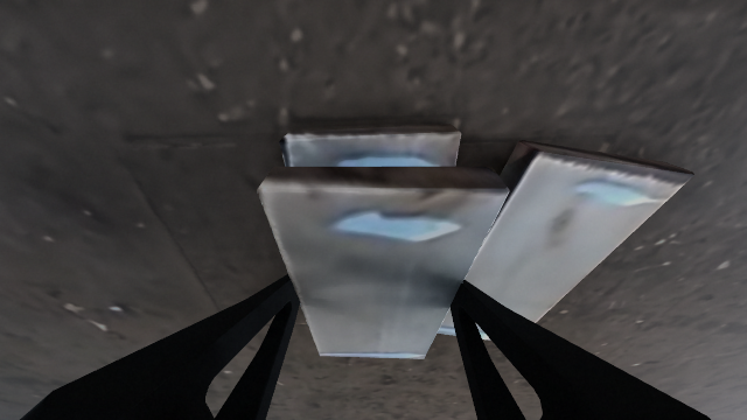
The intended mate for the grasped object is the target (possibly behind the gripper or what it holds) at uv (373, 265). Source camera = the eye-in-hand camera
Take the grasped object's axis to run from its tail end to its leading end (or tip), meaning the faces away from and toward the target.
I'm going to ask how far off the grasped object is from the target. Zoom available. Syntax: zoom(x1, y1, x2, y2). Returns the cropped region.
zoom(240, 20, 640, 420)
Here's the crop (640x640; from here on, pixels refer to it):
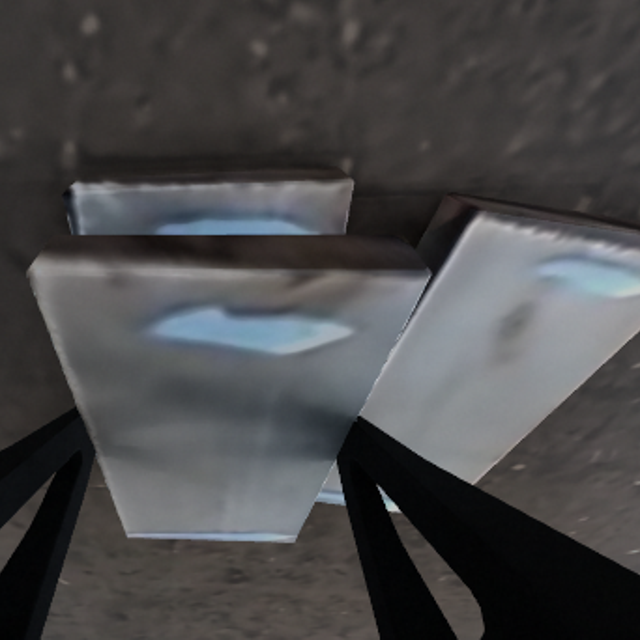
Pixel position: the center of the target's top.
[212, 393]
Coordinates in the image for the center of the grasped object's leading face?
[214, 422]
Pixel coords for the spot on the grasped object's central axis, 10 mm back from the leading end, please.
[213, 449]
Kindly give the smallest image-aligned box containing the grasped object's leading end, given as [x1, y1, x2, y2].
[42, 224, 404, 510]
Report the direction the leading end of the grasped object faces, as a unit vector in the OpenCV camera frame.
[0.03, -0.65, 0.76]
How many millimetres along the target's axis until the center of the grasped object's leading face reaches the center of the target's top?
12.2 mm
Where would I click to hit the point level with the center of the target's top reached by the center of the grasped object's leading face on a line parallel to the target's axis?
[214, 396]
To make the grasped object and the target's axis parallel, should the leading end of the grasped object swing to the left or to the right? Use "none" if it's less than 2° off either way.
none
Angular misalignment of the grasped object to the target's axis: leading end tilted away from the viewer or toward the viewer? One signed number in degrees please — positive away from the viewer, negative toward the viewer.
-7
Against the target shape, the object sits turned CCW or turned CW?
CW
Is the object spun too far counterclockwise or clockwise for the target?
Clockwise
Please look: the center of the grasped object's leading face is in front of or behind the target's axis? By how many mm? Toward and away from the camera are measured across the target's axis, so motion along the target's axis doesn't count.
1.5 mm behind
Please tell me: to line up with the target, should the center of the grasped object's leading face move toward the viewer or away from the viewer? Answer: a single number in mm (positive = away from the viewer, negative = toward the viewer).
-1.5
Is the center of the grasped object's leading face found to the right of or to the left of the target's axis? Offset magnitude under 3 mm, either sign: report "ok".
ok
